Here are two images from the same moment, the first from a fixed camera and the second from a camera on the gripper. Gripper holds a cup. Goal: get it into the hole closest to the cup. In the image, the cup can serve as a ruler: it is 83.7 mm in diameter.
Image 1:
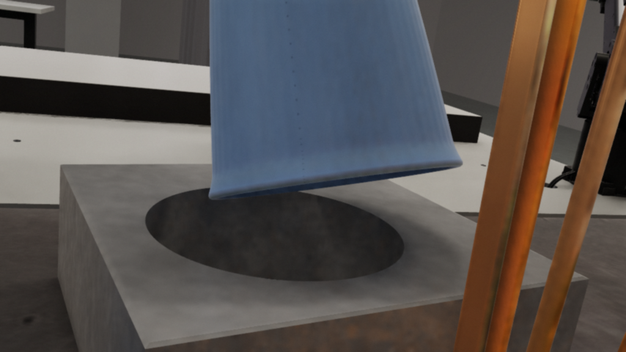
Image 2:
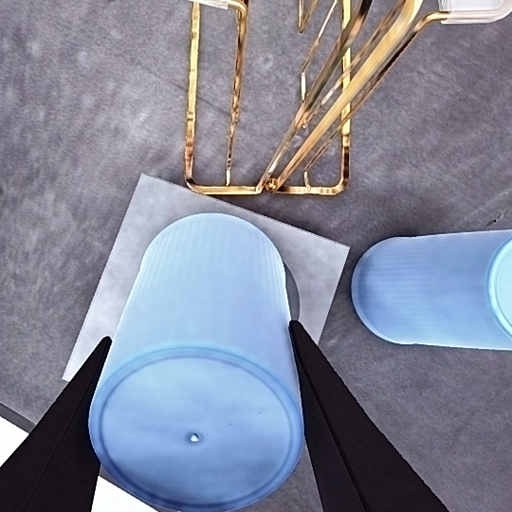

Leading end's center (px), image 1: (335, 183)
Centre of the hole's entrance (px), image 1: (277, 224)
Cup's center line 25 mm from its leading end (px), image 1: (325, 109)
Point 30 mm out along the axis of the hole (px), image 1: (287, 137)
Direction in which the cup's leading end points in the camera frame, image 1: [0.13, 0.99, -0.04]
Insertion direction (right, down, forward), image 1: [-0.13, 0.96, 0.25]
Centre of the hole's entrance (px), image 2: (231, 305)
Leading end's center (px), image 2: (211, 285)
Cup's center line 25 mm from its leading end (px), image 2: (209, 303)
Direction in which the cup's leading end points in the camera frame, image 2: [0.04, -0.32, 0.95]
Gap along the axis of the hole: 1.63 cm
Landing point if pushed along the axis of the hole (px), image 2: (211, 285)
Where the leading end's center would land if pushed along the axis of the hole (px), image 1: (328, 229)

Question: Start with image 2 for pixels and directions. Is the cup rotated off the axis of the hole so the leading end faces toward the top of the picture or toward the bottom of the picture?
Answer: Up

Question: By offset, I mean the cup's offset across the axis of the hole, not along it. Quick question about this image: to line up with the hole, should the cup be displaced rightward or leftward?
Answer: It should be displaced rightward.

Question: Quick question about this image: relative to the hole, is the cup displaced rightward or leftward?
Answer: It's displaced leftward.

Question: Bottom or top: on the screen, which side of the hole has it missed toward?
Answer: top

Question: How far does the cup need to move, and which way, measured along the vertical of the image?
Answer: 12.1 mm toward the bottom
